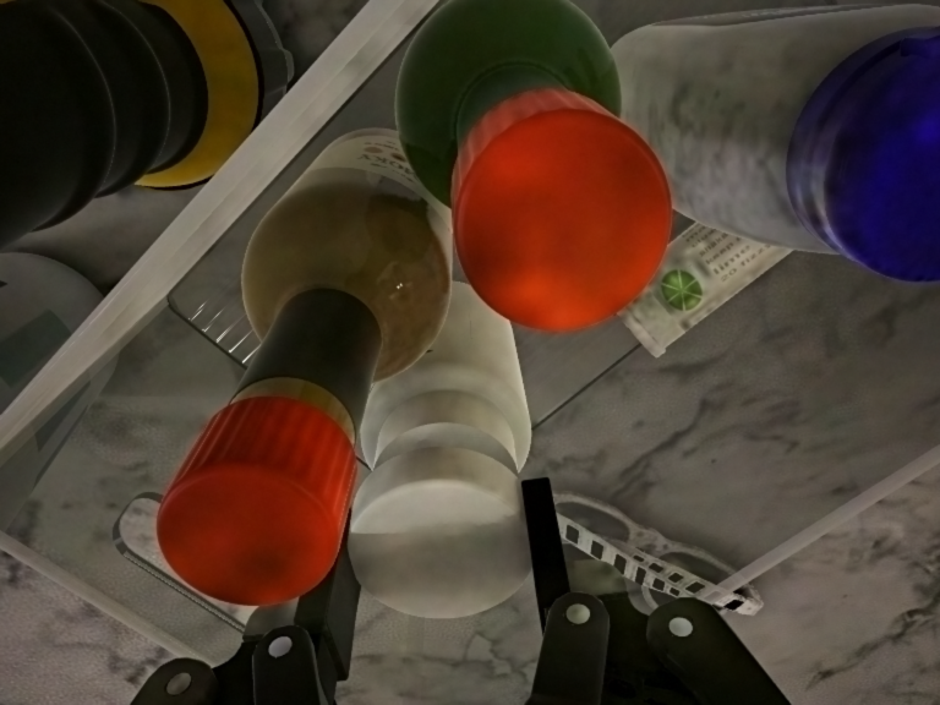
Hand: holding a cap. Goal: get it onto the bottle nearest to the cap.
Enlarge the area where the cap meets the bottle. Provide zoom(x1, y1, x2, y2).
zoom(290, 360, 580, 650)
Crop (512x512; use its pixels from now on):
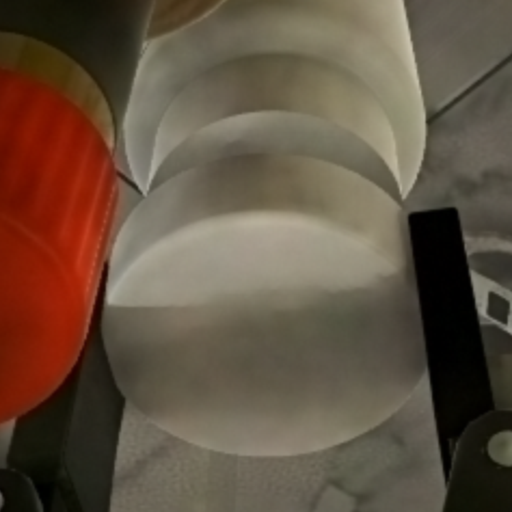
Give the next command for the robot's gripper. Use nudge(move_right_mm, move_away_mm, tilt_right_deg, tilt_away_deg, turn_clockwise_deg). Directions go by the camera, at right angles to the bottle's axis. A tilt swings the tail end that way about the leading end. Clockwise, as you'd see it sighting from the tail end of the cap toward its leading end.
nudge(0.6, -2.4, 0, -3, 0)
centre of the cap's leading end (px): (268, 277)
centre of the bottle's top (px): (273, 222)
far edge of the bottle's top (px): (271, 324)
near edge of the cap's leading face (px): (271, 149)
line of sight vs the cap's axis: 42.3 degrees
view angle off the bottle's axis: 37.0 degrees
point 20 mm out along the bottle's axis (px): (272, 309)
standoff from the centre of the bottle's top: 10.3 mm
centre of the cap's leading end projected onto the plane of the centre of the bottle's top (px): (269, 234)
